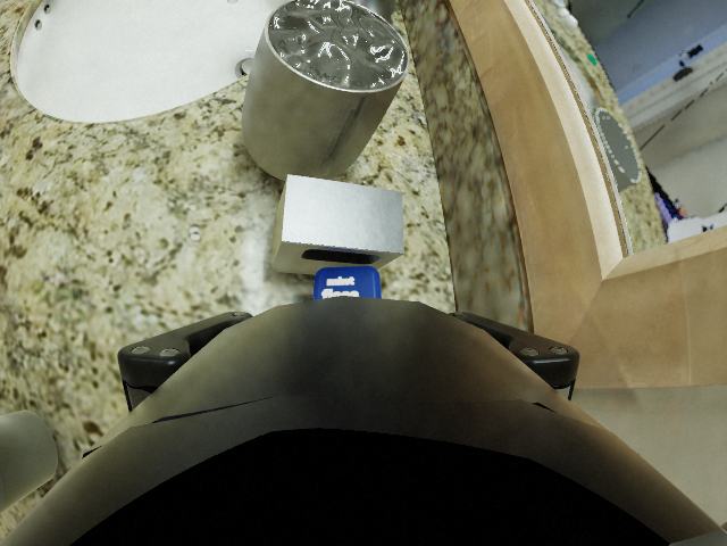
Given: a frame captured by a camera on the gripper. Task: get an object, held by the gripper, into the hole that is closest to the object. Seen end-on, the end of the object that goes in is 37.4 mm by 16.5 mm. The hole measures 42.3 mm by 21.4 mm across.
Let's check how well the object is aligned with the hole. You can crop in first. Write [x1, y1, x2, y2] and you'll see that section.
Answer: [290, 190, 450, 350]
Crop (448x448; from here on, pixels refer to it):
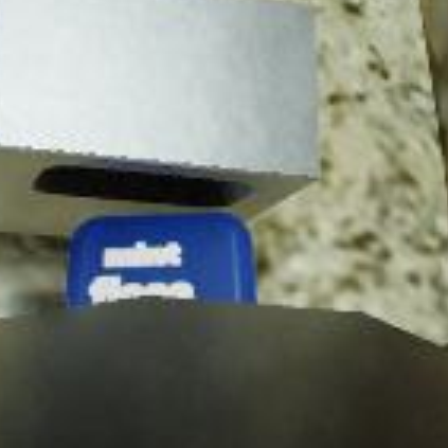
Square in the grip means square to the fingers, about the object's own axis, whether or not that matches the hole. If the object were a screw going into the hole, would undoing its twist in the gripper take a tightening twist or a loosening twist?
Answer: It would take a tightening twist of 7 degrees.
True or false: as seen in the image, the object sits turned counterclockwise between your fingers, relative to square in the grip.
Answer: True
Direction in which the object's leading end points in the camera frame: [0.00, -0.89, 0.45]
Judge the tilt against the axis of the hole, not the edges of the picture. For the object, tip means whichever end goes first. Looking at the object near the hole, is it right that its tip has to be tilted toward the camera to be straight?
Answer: Yes
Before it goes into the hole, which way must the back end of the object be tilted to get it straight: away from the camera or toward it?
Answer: The back end must be tilted 14° away from the camera.
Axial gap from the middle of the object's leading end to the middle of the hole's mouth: 5.7 mm
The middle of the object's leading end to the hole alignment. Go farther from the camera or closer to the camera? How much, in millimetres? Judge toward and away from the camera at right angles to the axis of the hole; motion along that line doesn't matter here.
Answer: Unclear from this view: somewhere between 13.0 mm closer and 2.0 mm closer. I'd look again from closer, or from another side.
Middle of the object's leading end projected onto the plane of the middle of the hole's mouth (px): (163,197)
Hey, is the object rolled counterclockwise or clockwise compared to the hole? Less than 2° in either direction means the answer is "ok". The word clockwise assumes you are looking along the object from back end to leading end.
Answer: Counterclockwise
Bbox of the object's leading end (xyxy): [84, 206, 239, 241]
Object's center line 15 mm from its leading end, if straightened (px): (161,298)
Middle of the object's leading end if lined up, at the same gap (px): (142,216)
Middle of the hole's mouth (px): (143,188)
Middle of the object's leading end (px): (162,224)
